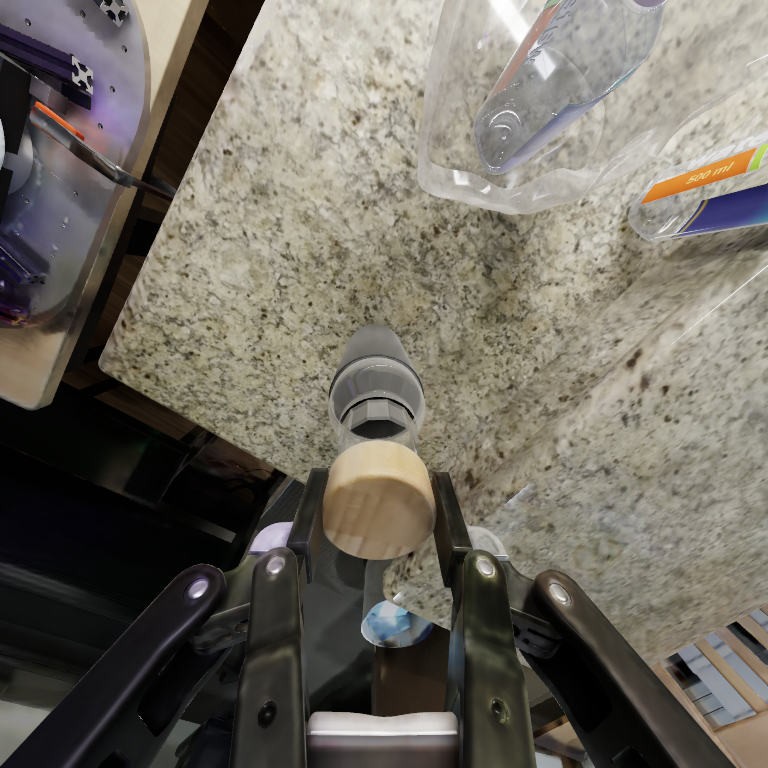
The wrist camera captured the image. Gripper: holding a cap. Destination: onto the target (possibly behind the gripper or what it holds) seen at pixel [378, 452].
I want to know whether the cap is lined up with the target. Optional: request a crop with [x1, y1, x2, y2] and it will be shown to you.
[300, 410, 450, 560]
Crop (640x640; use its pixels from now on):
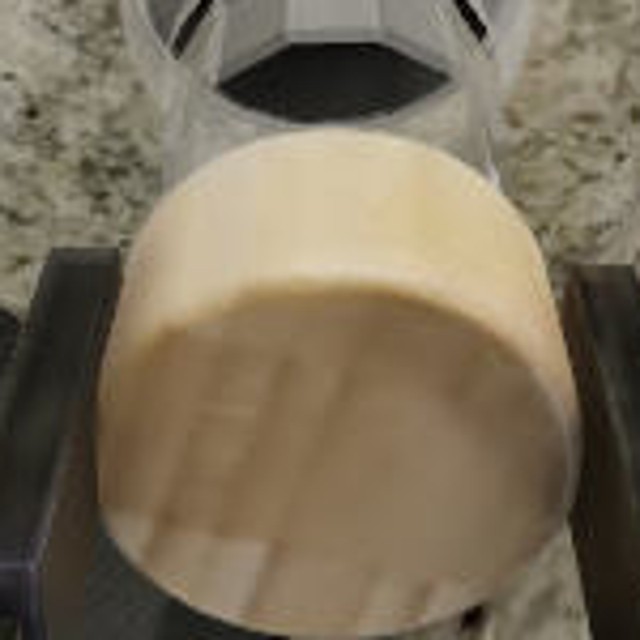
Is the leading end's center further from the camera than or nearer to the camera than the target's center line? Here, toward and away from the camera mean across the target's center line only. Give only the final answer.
Further
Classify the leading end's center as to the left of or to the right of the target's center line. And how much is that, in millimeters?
1 mm left
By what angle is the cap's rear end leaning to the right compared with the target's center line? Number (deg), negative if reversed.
-1
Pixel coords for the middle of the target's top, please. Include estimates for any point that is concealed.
(336, 182)
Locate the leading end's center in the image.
(335, 306)
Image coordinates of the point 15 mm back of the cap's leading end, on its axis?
(335, 409)
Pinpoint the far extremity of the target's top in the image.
(341, 324)
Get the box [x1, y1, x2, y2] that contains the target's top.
[160, 27, 511, 322]
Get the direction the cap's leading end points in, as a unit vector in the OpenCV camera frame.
[-0.02, -0.37, 0.93]
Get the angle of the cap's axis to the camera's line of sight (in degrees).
42
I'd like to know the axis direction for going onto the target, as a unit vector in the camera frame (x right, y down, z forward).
[-0.04, -0.35, 0.94]
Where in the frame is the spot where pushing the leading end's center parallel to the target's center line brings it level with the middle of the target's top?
(333, 253)
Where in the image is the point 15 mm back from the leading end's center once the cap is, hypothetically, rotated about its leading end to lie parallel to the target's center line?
(338, 407)
